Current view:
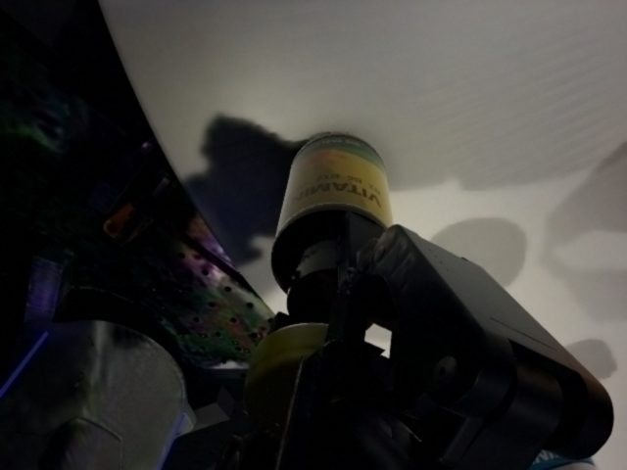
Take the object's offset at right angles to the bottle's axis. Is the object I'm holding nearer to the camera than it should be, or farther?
It's farther than it should be.
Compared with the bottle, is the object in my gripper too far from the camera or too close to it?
It's too far from the camera.
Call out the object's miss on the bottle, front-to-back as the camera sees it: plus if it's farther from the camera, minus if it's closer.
+4.8 mm
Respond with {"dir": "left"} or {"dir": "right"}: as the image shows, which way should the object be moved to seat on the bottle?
{"dir": "right"}
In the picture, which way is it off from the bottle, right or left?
left
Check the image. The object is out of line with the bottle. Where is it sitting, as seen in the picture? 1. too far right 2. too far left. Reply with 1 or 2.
2
